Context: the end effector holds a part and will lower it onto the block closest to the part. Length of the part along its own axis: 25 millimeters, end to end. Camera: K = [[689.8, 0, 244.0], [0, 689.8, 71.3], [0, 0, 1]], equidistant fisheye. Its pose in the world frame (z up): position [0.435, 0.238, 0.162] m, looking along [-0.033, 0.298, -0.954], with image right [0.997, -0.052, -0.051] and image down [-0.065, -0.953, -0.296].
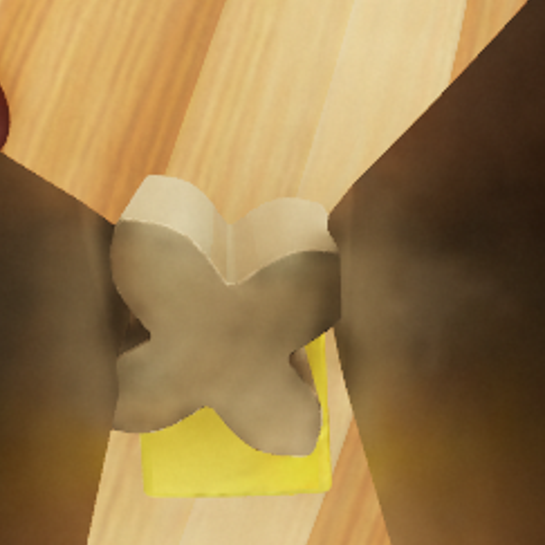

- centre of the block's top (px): [231, 407]
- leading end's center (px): [220, 273]
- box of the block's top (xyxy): [132, 304, 331, 499]
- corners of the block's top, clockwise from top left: [132, 313], [321, 304], [331, 493], [142, 499]
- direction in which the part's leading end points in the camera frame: [-0.03, -0.02, 1.00]
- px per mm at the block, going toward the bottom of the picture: 6.5
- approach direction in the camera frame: [0.05, 0.30, 0.95]
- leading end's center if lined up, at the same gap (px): [226, 419]
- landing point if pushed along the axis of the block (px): [225, 273]
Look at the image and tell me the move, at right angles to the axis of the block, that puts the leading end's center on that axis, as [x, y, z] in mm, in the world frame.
[-0.2, -20.1, 0.0]
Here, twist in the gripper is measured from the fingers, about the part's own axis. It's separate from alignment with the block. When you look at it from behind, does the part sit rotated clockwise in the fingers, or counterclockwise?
clockwise
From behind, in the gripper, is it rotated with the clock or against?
with
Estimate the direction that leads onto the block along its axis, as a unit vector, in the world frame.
[0.00, 0.00, -1.00]
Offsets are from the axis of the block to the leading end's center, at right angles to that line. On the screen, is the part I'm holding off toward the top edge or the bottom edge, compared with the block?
top
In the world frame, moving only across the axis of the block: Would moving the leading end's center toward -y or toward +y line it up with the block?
-y
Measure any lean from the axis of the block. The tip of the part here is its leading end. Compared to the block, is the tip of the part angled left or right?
Left.
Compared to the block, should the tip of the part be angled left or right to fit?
Right.
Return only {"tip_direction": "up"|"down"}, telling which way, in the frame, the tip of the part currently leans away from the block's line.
{"tip_direction": "up"}
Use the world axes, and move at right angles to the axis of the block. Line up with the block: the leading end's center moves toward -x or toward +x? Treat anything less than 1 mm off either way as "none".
none
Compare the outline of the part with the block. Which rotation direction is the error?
Clockwise
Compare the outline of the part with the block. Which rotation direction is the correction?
Counterclockwise
